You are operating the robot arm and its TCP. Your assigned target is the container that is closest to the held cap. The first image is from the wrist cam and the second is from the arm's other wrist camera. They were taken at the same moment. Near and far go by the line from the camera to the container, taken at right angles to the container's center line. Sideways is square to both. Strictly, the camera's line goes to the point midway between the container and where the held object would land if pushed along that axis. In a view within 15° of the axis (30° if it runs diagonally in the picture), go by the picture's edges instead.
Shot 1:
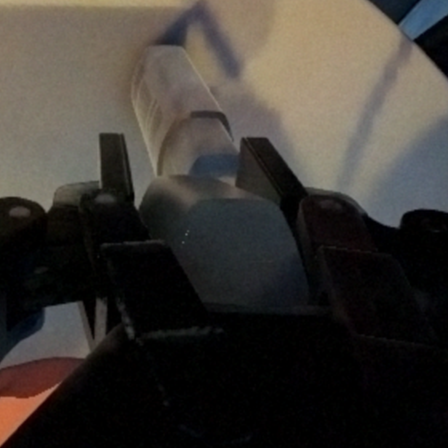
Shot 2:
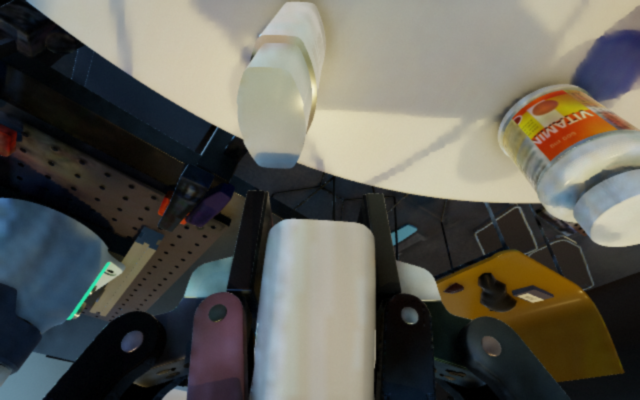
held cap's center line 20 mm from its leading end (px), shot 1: (203, 284)
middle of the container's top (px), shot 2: (272, 124)
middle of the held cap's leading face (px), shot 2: (320, 241)
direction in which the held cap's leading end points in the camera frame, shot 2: [0.06, -0.94, 0.34]
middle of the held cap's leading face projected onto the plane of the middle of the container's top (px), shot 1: (156, 174)
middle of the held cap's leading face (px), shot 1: (183, 262)
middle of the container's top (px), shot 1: (212, 205)
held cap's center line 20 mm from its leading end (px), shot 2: (316, 317)
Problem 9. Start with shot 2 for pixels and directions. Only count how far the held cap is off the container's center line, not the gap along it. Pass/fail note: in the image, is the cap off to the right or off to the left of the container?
Off to the right
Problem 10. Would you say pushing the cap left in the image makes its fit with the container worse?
No
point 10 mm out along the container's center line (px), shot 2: (267, 139)
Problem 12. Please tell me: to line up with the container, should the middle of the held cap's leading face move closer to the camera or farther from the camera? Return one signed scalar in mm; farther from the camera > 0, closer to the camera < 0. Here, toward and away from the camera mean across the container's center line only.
-8.9
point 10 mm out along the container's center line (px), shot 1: (220, 224)
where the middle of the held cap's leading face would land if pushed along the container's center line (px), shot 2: (326, 156)
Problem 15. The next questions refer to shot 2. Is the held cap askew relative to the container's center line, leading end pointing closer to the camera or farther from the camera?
closer
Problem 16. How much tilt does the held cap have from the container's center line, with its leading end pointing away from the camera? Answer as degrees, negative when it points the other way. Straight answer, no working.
-27
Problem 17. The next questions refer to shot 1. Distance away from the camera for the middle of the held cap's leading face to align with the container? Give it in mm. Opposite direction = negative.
+19.3
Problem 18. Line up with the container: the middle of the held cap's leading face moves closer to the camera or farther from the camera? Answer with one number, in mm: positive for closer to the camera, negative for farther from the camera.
-19.3
